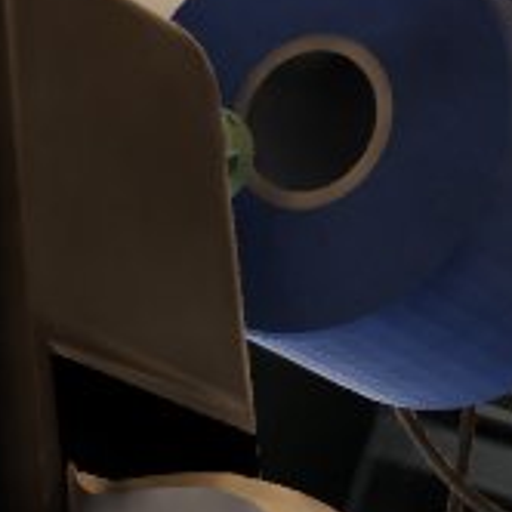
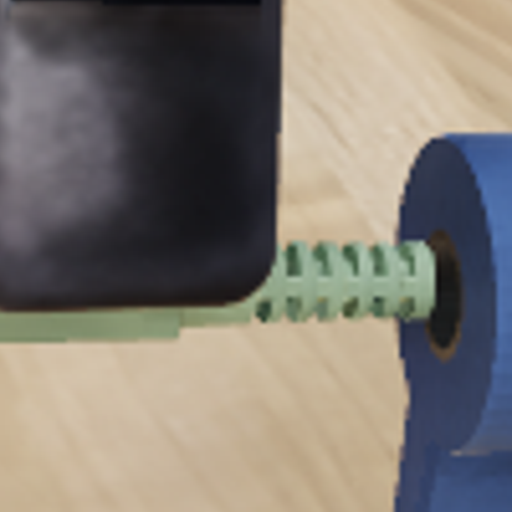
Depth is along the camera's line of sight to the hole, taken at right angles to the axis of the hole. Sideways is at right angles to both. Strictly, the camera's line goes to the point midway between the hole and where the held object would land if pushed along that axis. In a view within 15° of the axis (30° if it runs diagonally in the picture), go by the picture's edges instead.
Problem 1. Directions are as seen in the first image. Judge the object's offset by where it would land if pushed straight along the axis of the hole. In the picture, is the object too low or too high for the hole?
It's too low in the picture.
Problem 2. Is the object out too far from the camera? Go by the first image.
Yes
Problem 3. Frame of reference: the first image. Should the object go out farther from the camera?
No
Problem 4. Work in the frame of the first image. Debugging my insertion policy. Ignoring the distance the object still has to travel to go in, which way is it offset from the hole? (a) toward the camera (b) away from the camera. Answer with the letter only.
b
